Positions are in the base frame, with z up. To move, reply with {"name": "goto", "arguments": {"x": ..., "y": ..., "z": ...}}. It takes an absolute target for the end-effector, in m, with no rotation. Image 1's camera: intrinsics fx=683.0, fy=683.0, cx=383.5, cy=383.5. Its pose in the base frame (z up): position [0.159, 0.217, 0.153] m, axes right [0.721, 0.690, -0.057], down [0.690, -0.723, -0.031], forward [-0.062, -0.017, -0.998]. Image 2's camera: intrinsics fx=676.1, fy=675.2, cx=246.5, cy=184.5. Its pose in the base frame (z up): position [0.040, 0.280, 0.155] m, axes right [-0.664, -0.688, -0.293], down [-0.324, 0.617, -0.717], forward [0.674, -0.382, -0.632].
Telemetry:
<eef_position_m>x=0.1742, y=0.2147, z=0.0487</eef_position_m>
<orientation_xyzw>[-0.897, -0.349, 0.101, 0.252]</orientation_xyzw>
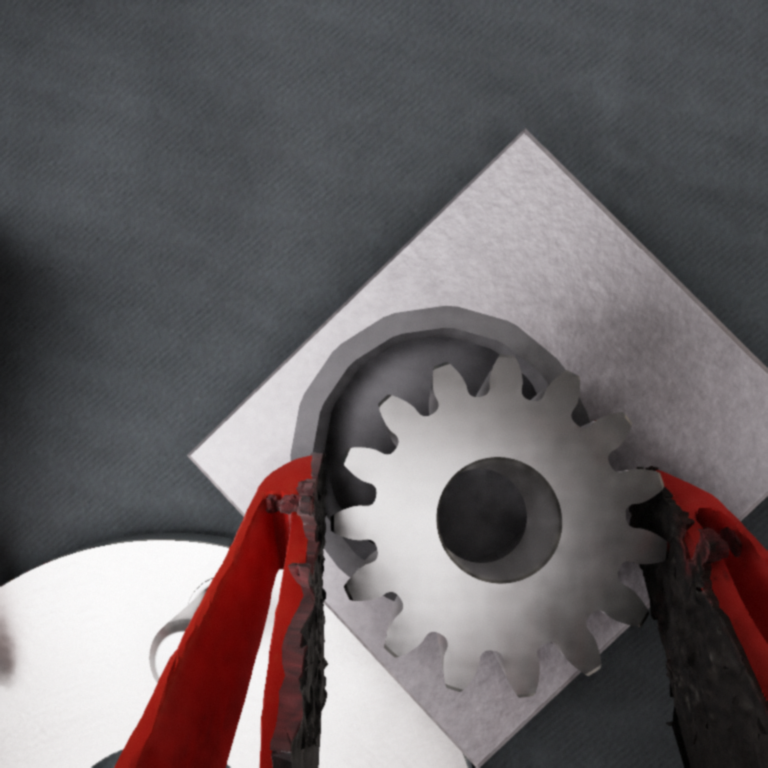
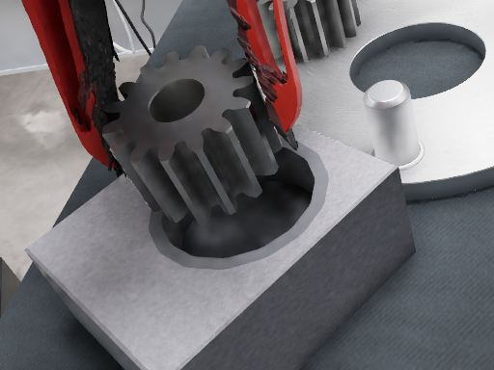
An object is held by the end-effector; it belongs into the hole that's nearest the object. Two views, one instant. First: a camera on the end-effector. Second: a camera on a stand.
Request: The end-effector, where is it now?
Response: x=0.1742, y=0.2147, z=0.0487
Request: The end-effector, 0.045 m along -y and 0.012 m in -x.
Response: {"name": "goto", "arguments": {"x": 0.1622, "y": 0.1697, "z": 0.0487}}
